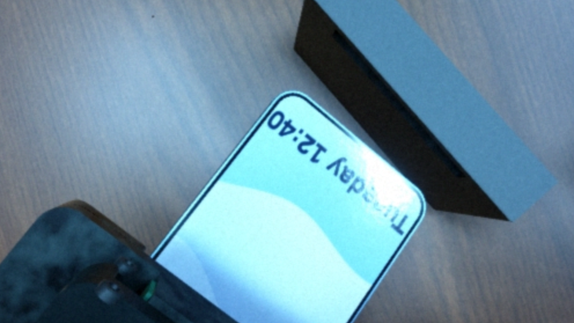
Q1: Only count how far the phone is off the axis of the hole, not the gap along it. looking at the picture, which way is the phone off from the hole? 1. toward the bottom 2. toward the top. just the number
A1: 1
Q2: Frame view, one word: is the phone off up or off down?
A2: down
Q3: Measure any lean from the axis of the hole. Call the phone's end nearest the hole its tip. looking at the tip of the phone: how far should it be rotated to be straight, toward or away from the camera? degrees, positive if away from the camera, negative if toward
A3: -7°
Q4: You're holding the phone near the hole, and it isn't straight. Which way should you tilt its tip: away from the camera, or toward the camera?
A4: toward
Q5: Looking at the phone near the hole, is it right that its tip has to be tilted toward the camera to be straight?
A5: Yes
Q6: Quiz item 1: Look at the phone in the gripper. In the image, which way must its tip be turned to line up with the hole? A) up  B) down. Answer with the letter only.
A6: B
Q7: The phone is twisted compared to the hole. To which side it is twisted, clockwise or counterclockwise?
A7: Clockwise
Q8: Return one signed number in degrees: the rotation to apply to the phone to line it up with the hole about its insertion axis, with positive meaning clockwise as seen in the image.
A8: -8
